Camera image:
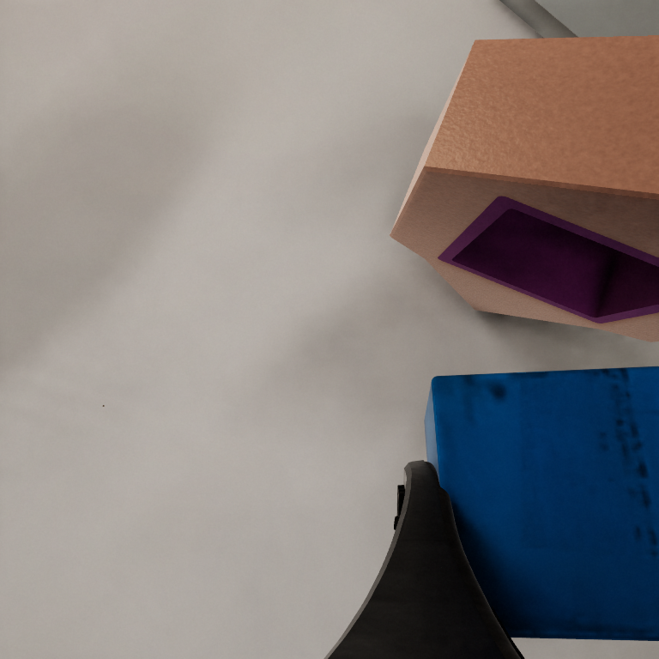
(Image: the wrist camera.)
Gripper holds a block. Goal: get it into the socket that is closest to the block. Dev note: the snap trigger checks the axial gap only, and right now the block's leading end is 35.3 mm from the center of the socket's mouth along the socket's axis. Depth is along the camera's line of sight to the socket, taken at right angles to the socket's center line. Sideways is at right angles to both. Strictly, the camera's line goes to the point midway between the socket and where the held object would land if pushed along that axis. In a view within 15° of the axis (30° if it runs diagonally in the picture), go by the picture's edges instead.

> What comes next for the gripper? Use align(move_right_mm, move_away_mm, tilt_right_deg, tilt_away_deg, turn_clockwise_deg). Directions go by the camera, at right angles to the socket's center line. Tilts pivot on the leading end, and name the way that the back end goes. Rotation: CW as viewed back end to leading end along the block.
align(-2.0, 5.3, -26, 7, 13)
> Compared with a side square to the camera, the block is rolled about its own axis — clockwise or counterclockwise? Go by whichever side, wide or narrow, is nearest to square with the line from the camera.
clockwise
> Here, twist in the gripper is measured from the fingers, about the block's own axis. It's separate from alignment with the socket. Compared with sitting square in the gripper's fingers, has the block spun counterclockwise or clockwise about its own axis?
counterclockwise
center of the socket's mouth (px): (559, 272)
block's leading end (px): (524, 396)
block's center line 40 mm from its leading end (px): (551, 573)
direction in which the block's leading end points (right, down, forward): [-0.01, -0.93, 0.36]
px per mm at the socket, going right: 4.0
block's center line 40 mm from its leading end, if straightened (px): (468, 550)
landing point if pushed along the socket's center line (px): (570, 268)
